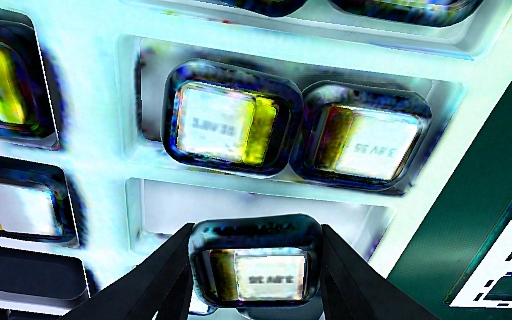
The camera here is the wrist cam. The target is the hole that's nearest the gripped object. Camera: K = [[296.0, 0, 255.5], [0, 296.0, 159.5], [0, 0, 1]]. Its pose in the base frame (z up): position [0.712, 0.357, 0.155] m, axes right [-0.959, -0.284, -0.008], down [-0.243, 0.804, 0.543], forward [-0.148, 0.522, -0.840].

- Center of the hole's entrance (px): [254, 233]
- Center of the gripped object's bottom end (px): [254, 248]
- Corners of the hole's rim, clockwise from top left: [119, 176], [396, 208], [359, 278], [130, 256]
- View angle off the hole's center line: 47°
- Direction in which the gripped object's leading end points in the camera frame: [0.02, -0.52, 0.85]
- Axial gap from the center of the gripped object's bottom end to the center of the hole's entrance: 18 mm
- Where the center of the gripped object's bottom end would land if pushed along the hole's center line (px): [255, 216]
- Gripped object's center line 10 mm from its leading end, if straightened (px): [254, 270]
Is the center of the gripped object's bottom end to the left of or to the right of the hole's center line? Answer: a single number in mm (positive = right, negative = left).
0
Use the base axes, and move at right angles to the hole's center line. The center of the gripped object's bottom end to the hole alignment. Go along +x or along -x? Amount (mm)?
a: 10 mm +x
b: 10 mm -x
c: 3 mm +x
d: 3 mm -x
d
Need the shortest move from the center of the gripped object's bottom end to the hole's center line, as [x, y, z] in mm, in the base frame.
[-2.8, 10.1, 0.0]
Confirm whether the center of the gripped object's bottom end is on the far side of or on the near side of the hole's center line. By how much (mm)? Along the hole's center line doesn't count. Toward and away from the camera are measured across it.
11 mm to the near side
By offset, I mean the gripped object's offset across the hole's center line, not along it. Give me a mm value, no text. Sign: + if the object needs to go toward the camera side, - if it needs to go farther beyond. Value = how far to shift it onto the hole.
-11
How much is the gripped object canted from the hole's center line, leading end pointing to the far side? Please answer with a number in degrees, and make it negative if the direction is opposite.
1
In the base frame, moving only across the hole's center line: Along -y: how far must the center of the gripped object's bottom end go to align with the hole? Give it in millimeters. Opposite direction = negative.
-10
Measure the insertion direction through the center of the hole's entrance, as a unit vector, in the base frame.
[0.00, 0.00, -1.00]
